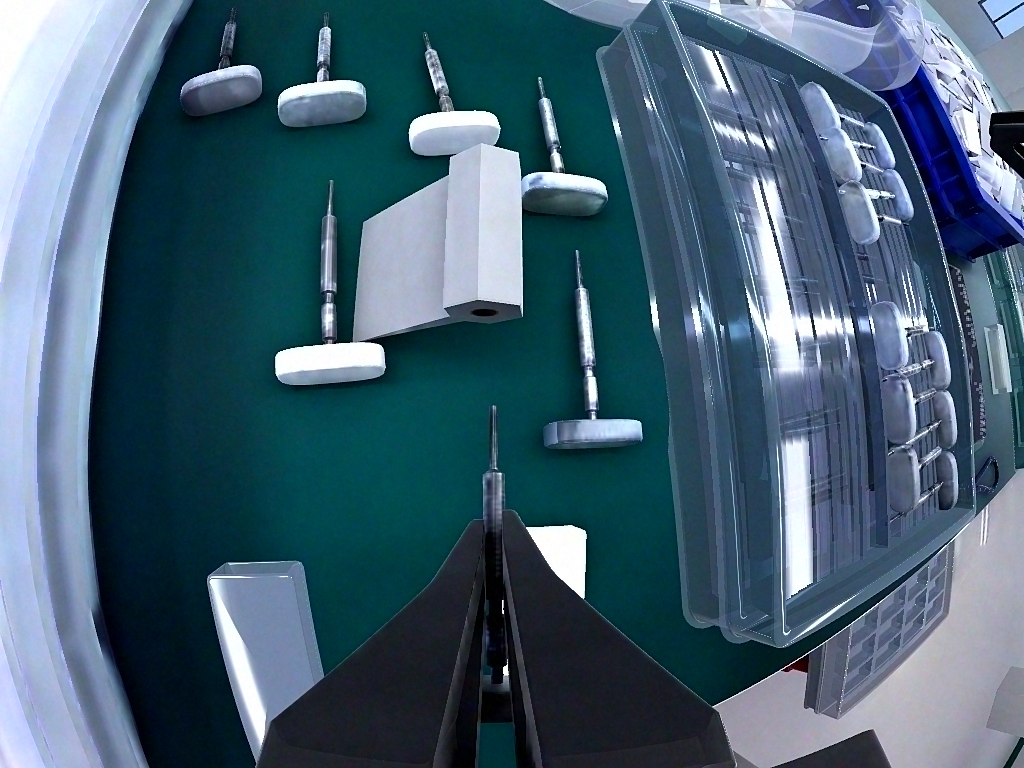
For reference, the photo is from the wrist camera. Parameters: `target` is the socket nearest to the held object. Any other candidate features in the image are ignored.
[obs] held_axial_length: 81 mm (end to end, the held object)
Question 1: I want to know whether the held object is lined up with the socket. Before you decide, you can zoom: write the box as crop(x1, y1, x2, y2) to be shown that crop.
crop(380, 270, 700, 590)
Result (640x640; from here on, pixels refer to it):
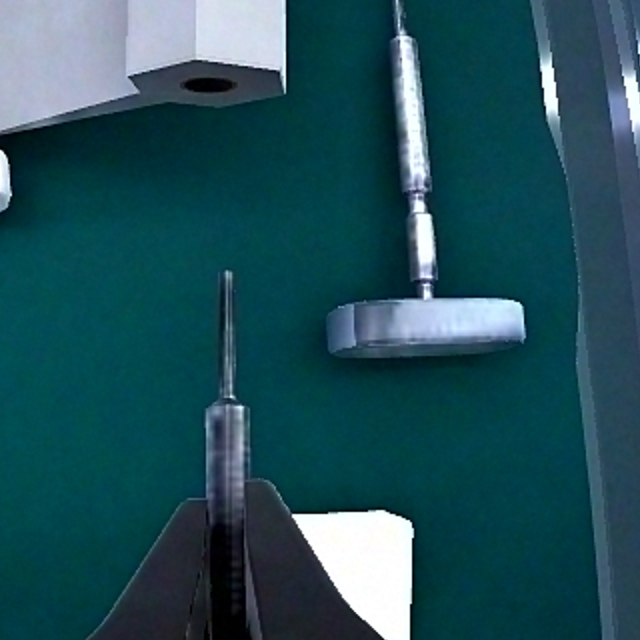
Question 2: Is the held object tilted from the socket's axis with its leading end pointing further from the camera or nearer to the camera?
further
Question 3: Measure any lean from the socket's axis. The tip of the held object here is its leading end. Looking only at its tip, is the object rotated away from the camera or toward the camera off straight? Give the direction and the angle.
Away from the camera, 15°
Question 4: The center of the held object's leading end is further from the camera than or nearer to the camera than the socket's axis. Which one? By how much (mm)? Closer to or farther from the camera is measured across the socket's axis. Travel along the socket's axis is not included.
3 mm further
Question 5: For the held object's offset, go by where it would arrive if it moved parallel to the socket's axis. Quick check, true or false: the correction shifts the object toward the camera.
True
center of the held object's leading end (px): [226, 271]
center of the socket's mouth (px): [208, 85]
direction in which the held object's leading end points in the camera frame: [-0.02, -0.92, 0.39]
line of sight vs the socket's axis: 74°
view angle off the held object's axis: 70°
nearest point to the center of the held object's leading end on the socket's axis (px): [207, 269]
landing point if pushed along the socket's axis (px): [226, 91]
